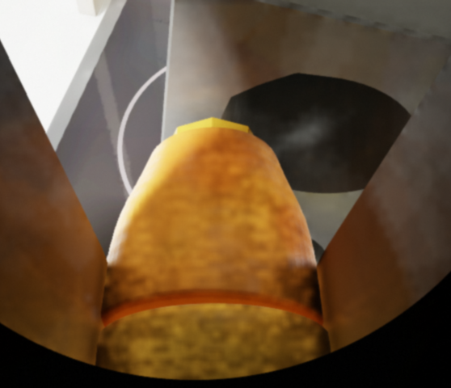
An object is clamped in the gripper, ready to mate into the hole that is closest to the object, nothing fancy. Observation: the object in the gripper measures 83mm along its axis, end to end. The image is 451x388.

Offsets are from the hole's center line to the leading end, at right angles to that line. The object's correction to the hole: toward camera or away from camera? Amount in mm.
Toward camera, 2.9 mm.
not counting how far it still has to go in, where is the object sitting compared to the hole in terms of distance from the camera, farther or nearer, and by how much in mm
farther, 2.9 mm
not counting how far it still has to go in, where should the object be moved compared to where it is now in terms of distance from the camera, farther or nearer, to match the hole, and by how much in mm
nearer, 2.9 mm
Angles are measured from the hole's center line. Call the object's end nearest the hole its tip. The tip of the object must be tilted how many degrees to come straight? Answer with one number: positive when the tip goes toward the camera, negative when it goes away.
+3°
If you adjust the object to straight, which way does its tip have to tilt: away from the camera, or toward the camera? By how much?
Toward the camera, 3 degrees
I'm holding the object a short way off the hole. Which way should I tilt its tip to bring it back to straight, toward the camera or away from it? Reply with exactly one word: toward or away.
toward
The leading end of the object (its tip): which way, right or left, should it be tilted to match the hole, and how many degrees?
Right, 9°
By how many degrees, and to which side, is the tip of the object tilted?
9° to the left
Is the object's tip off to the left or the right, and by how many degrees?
The left, 9°
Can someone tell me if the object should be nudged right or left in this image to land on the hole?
It should be nudged right.
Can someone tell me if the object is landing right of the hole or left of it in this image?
It's landing left of it.
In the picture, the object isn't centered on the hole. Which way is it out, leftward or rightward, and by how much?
Leftward, 19.5 mm
